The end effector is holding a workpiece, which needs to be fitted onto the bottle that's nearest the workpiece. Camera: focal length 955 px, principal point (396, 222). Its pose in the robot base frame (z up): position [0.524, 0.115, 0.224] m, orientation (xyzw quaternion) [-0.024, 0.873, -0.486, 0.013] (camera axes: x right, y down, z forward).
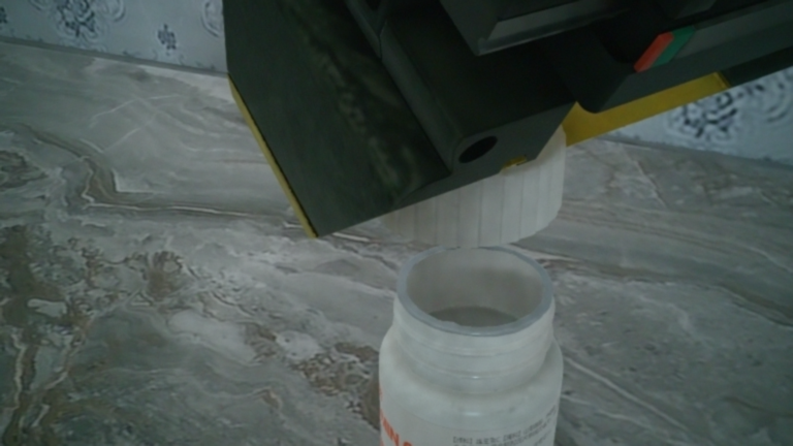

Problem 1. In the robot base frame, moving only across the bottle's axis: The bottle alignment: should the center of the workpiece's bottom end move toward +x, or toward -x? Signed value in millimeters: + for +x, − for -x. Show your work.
Move to the right ≈ 3.5 mm, along [-1.00, 0.04, 0.00]
Move further from the camera ≈ 0.2 mm, along [-0.04, -1.00, 0.00]
x: 3.5 × -1.0 + 0.2 × -0.04 = -3.5 mm
So: -3.5
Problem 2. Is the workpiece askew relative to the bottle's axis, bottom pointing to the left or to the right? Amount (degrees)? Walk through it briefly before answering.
Bottom at (462, 193)
10 mm back along its center line: (464, 152)
If it were straight, that would be at (464, 152)
The difference has a component of 0.4 px to the left
At about 4.84 px/mm, that's 0.4 / 4.84 = 0.1 mm
Its rear end leans asin(0.1 / 10) = 1° that way, so its bottom points to the right
So: 1° right
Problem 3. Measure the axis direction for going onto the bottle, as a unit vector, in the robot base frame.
[0.00, 0.00, -1.00]
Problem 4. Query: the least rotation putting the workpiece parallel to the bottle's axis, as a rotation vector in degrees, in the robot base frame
[1, 0, 0]
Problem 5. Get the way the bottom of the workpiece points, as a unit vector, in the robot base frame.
[-0.01, -0.01, -1.00]
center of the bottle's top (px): (474, 283)
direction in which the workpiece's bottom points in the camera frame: [0.01, 0.84, 0.54]
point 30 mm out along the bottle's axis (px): (480, 166)
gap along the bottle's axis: 23.3 mm
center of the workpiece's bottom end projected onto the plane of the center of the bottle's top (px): (459, 283)
